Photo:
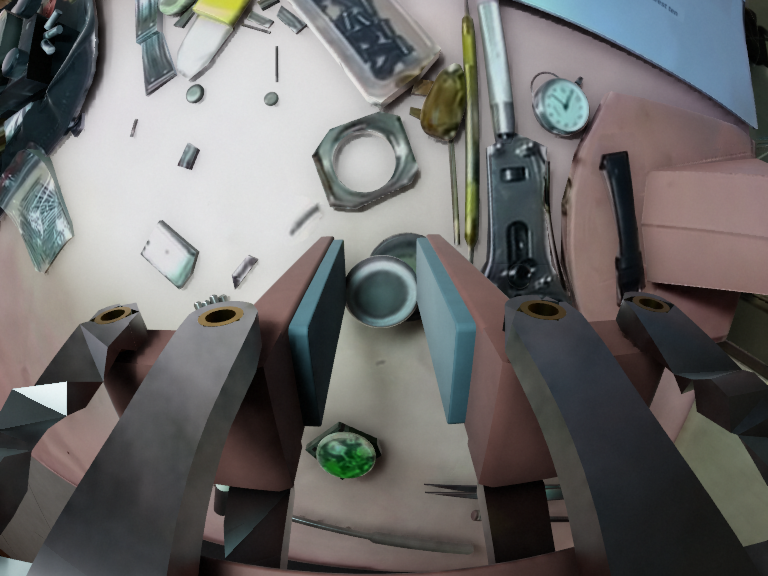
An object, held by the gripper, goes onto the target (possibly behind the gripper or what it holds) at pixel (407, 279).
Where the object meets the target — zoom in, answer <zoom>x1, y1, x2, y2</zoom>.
<zoom>240, 150, 460, 370</zoom>
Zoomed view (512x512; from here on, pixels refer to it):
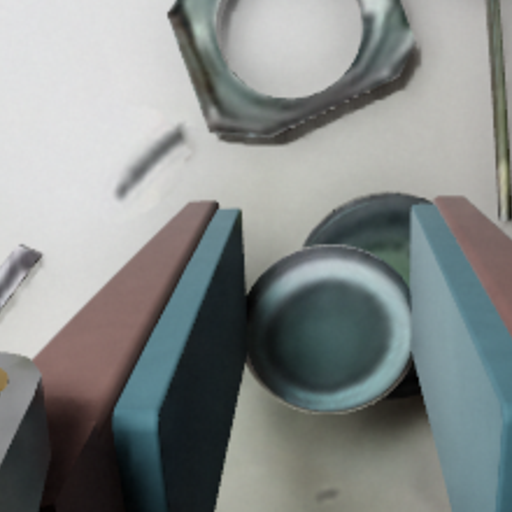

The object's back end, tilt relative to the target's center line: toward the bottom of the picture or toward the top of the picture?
down

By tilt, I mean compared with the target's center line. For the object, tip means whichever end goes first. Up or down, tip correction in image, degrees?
Down 7°

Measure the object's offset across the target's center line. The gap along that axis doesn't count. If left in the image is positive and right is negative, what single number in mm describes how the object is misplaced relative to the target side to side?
+9.7 mm

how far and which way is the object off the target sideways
9.7 mm left
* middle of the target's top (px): (390, 300)
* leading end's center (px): (329, 328)
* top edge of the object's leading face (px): (329, 241)
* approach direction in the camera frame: [-0.01, -0.22, 0.98]
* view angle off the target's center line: 12 deg
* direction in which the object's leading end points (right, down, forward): [-0.02, -0.34, 0.94]

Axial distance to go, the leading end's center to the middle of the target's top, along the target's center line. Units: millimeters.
Can't tell exactly when looking along the axis: probably 12 to 26 mm. A side view would settle it.
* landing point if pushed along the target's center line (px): (328, 301)
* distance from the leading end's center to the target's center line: 9.7 mm
